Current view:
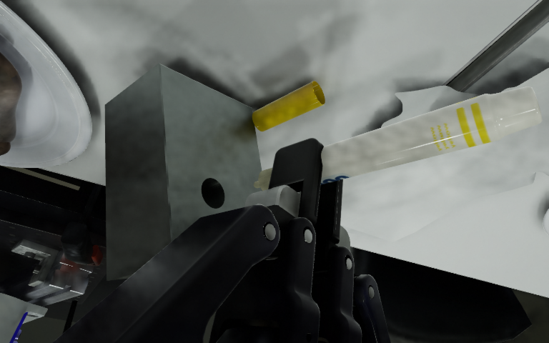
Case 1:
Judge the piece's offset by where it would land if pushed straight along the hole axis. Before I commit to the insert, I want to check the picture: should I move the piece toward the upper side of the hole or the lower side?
Move it toward the upper side in the picture.
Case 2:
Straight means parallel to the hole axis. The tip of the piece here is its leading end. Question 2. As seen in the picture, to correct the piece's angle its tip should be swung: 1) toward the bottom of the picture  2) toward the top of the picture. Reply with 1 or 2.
1
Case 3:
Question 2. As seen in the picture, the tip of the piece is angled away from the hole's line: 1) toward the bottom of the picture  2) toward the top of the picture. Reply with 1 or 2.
2
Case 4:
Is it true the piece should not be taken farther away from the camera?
Yes
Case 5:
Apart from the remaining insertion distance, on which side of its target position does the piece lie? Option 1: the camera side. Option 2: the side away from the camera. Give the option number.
2
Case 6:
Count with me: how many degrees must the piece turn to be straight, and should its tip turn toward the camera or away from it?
5 degrees, toward the camera.
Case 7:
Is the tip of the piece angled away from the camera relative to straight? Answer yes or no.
yes
